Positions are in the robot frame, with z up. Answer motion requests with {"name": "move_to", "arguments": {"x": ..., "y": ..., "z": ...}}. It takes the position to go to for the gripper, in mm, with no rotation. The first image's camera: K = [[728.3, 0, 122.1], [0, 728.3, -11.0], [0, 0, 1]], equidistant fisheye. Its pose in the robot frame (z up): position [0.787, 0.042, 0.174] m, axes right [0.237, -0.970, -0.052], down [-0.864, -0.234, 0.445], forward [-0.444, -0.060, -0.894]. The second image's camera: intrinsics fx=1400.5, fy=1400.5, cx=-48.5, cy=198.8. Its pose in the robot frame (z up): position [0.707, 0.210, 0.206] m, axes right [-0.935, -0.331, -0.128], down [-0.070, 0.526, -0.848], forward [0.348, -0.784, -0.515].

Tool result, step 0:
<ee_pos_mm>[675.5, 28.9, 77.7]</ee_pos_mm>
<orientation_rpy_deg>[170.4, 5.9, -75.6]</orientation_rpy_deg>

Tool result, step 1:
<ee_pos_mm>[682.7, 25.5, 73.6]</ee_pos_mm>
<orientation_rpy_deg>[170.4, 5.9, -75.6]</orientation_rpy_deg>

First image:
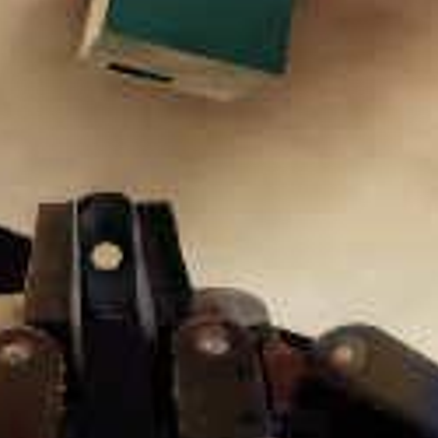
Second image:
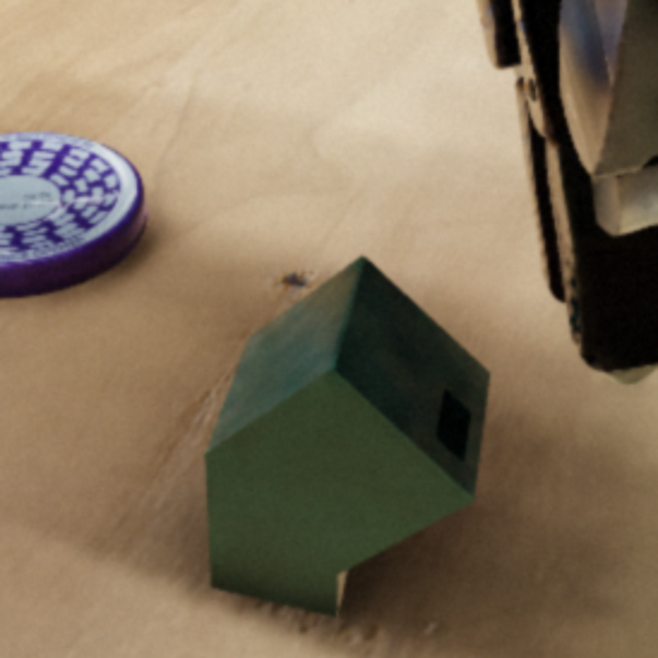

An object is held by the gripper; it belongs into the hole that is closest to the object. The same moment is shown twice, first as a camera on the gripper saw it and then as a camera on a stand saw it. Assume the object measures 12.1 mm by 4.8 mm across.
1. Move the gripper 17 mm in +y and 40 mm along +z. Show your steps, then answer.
Now at [682.7, 25.5, 73.6]
Move by [0.0, 17.0, 40.0]
x: 682.7 + 0.0 = 682.7
y: 25.5 + 17.0 = 42.5
z: 73.6 + 40.0 = 113.6
=> {"name": "move_to", "arguments": {"x": 682.7, "y": 42.5, "z": 113.6}}
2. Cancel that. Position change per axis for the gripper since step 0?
[7.2, -3.4, -4.1]
